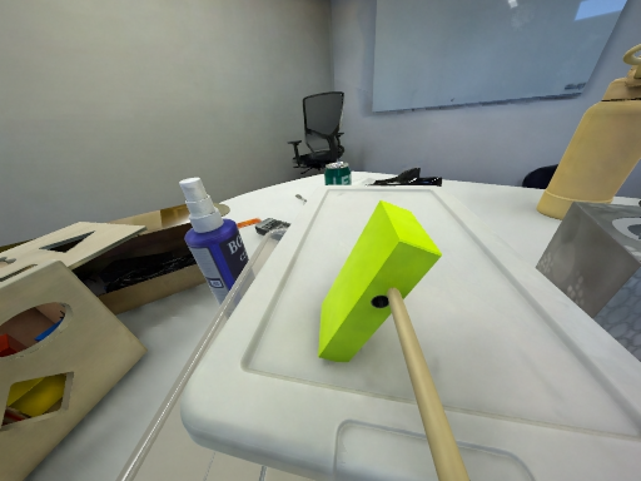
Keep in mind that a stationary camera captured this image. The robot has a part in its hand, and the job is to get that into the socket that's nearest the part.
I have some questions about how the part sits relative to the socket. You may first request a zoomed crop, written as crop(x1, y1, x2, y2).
crop(320, 250, 450, 380)
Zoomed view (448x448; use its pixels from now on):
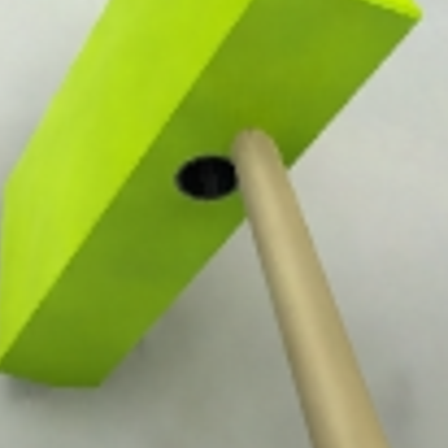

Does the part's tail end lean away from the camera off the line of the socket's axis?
No

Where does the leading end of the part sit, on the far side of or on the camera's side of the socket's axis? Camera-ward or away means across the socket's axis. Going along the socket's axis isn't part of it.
Camera's side

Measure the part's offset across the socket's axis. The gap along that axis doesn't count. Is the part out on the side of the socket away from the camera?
No

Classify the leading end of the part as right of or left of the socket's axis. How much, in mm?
Right, 5 mm

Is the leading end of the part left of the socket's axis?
No
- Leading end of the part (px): (250, 140)
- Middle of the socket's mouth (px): (209, 178)
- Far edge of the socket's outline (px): (214, 197)
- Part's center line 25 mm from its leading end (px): (333, 395)
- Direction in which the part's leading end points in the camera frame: [0.07, -0.50, 0.86]
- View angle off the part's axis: 45°
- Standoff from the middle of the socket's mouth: 2 mm
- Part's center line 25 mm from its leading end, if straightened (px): (333, 404)
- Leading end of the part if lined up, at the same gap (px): (211, 189)
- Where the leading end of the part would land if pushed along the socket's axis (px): (246, 129)
